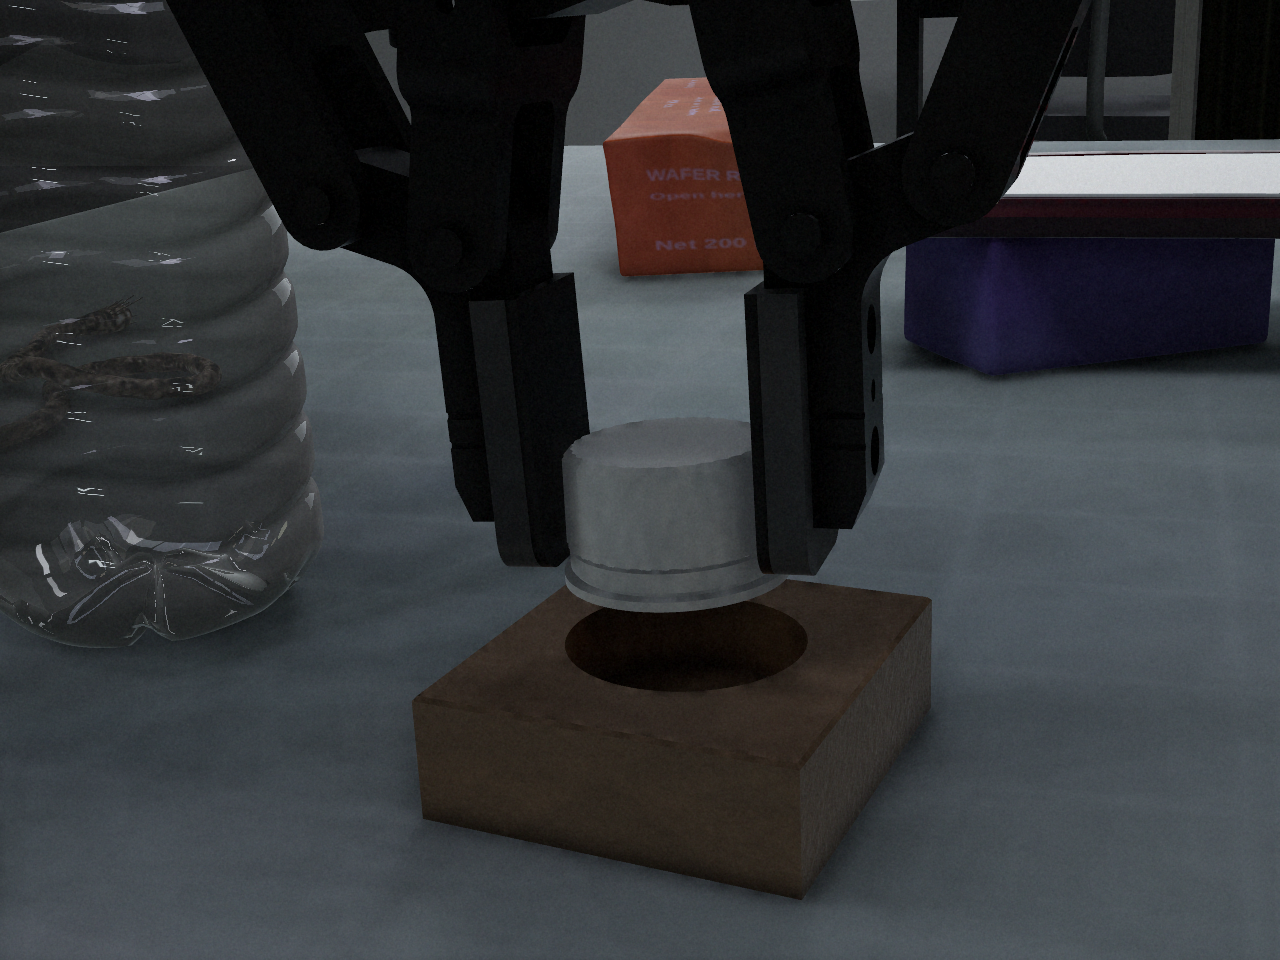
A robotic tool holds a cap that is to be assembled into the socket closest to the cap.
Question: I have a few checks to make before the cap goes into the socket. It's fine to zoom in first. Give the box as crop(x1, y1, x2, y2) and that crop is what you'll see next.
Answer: crop(390, 370, 810, 790)
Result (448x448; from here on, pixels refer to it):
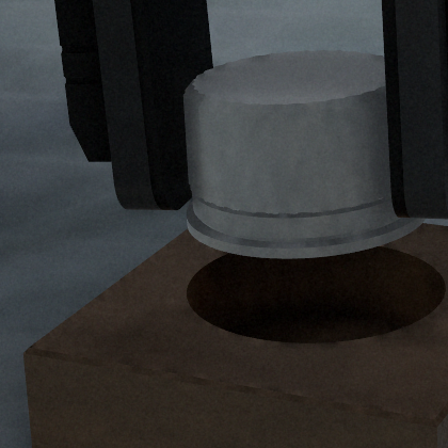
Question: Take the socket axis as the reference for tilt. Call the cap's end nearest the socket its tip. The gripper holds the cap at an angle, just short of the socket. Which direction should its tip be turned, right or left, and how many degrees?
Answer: Left, 2 degrees
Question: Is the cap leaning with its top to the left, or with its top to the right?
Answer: Top to the left
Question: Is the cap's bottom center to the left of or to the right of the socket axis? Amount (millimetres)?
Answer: 0.7 mm left
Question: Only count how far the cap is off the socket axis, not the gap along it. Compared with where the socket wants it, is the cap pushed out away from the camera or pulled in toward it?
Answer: Pulled in
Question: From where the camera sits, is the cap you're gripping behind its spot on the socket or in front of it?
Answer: In front
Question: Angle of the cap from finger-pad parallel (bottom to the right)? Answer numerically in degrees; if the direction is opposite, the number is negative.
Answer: 0
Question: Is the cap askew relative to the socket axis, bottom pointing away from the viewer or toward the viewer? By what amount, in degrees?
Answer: 1° toward
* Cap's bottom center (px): (307, 214)
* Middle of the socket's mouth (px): (315, 286)
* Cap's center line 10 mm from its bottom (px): (301, 140)
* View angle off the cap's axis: 70°
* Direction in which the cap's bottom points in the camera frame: [0.08, 0.96, 0.28]
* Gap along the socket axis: 10.9 mm
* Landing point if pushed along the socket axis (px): (310, 291)
